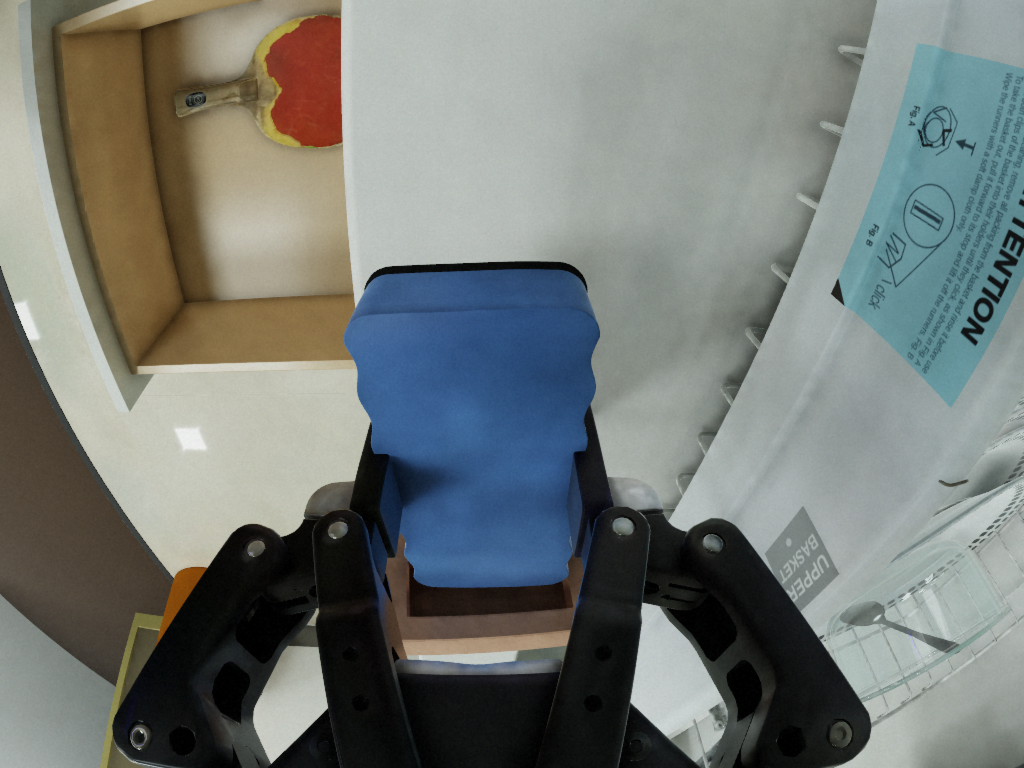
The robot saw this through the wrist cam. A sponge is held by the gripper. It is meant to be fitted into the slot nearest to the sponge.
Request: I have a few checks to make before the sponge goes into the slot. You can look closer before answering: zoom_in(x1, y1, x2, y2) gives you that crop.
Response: zoom_in(240, 190, 730, 680)
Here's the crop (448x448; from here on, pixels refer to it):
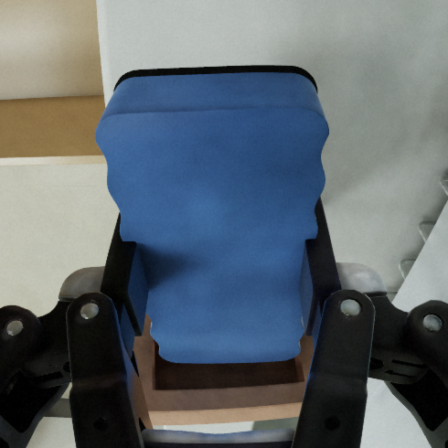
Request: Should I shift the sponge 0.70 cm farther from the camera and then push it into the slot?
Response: No. That move goes the wrong way. Tilt the sponge's rear end 4 deg right, pivoting on its leading end. Roll it 5 deg counterclockwise, as seen from its rear end. Shift the sponge 0.70 cm closer to the camera. Then guide it straight in.
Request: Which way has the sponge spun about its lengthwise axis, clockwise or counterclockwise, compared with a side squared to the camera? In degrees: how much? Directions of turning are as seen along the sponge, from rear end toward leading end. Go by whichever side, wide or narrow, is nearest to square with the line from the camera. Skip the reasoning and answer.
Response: Clockwise, 4 deg
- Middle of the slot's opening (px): (226, 357)
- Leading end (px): (231, 340)
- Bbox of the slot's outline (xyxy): [151, 325, 306, 390]
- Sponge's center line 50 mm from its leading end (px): (223, 254)
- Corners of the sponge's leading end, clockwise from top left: (174, 318), (287, 315), (292, 361), (170, 364)
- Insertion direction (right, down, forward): [-0.06, 0.79, 0.61]
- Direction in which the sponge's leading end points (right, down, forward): [0.01, 0.79, 0.61]
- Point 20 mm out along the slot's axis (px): (228, 330)
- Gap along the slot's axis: 0.22 cm
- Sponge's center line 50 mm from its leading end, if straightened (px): (236, 254)
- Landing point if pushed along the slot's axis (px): (230, 342)
